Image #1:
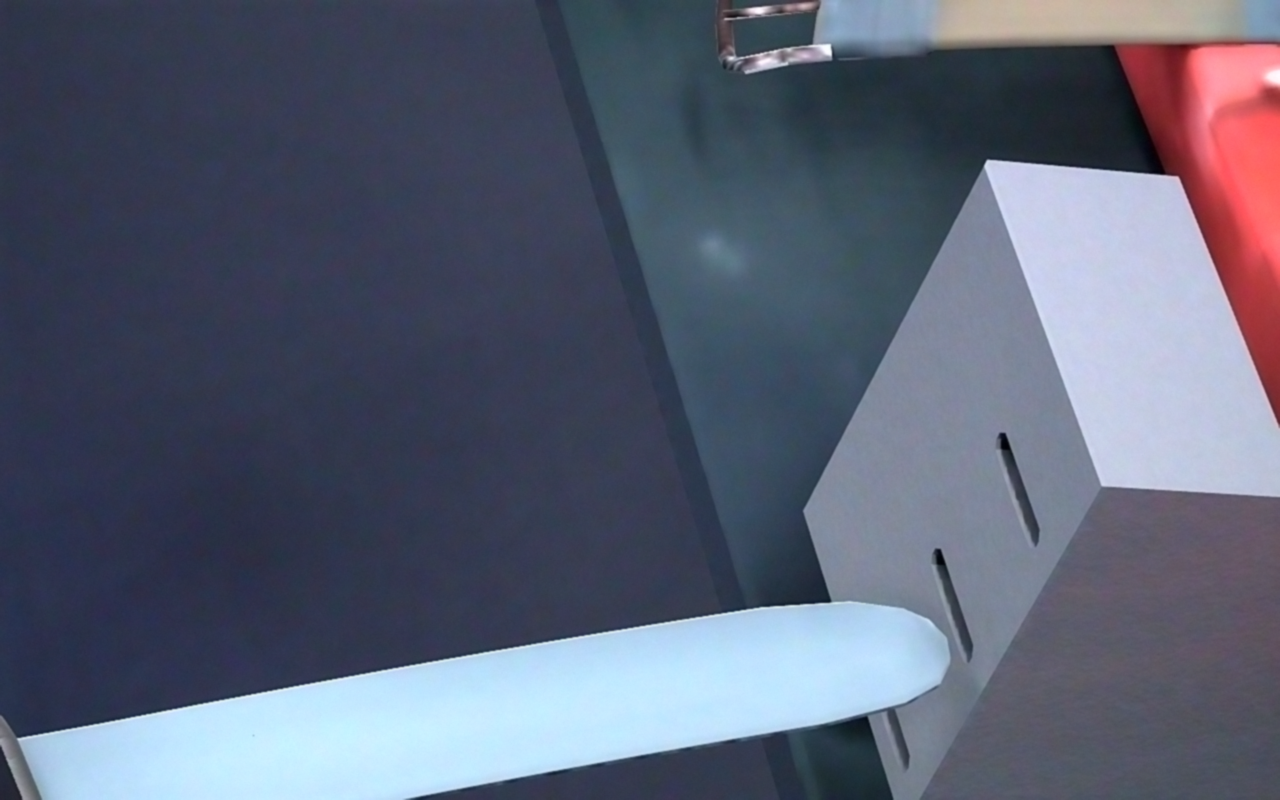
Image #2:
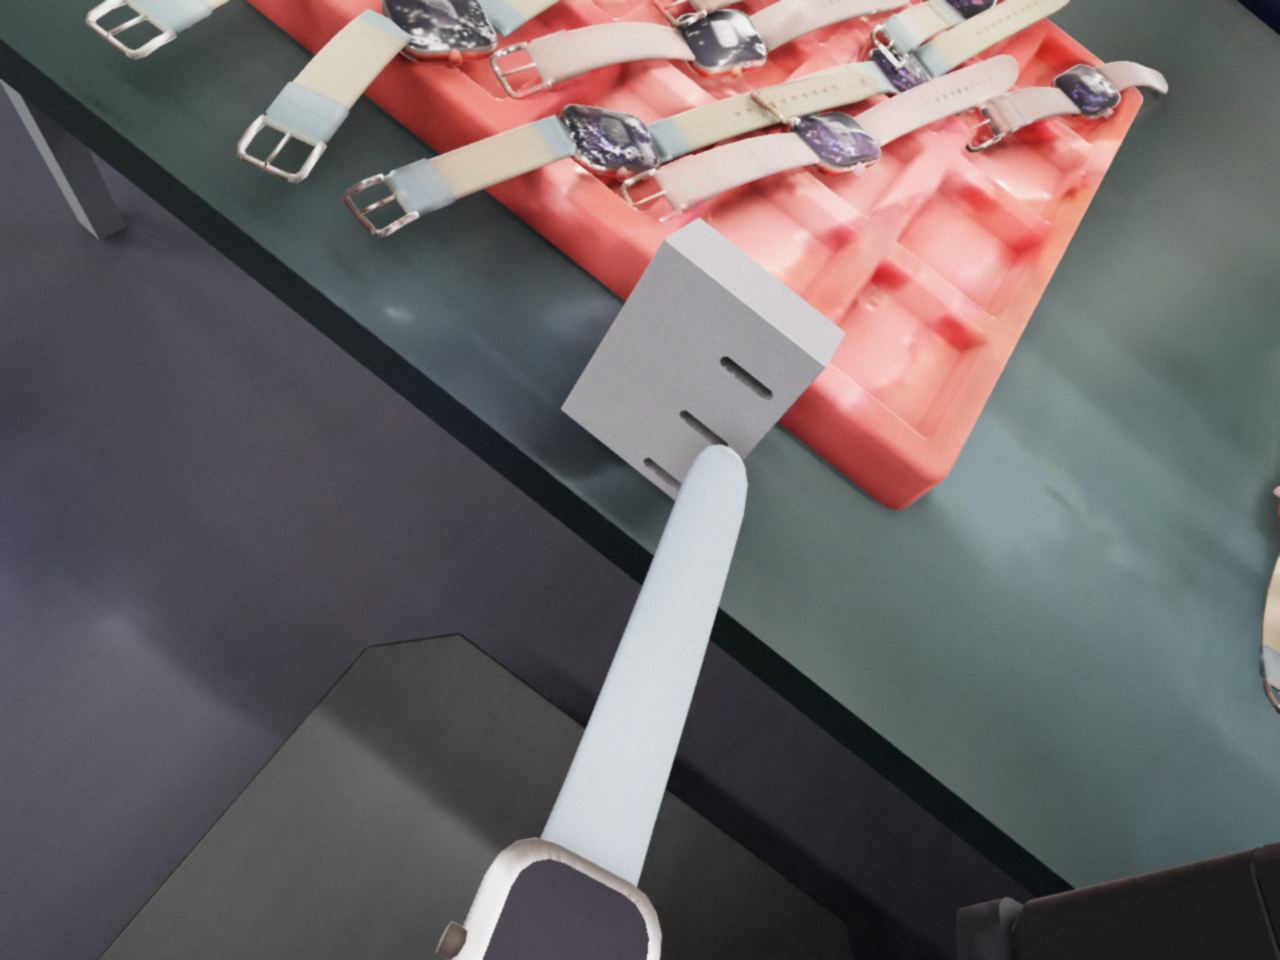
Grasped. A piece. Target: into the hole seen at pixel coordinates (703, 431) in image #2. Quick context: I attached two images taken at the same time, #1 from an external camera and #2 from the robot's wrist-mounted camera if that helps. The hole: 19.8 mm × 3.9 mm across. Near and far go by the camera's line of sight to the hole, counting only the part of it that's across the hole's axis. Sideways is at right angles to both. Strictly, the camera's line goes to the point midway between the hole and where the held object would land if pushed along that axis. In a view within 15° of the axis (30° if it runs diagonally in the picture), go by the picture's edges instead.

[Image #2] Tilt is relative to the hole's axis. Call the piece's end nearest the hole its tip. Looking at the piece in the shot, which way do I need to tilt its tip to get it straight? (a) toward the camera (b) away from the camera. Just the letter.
b
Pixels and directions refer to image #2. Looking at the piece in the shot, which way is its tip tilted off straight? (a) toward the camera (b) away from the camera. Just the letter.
a
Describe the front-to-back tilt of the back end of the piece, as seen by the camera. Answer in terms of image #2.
Leaning away from the camera
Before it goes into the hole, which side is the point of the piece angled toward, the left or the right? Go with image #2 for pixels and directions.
It's angled toward the left.
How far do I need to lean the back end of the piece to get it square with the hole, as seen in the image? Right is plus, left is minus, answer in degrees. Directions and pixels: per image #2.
-10°
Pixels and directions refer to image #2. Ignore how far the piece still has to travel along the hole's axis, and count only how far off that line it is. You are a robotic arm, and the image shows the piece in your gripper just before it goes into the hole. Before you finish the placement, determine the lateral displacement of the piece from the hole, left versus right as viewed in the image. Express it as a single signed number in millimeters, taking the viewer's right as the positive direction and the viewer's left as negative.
+10.2 mm
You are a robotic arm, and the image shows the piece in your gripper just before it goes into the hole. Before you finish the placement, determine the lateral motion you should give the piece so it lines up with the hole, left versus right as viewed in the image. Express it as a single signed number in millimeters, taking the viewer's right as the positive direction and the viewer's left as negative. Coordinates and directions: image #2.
-10.2 mm
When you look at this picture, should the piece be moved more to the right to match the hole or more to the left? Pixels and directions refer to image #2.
left
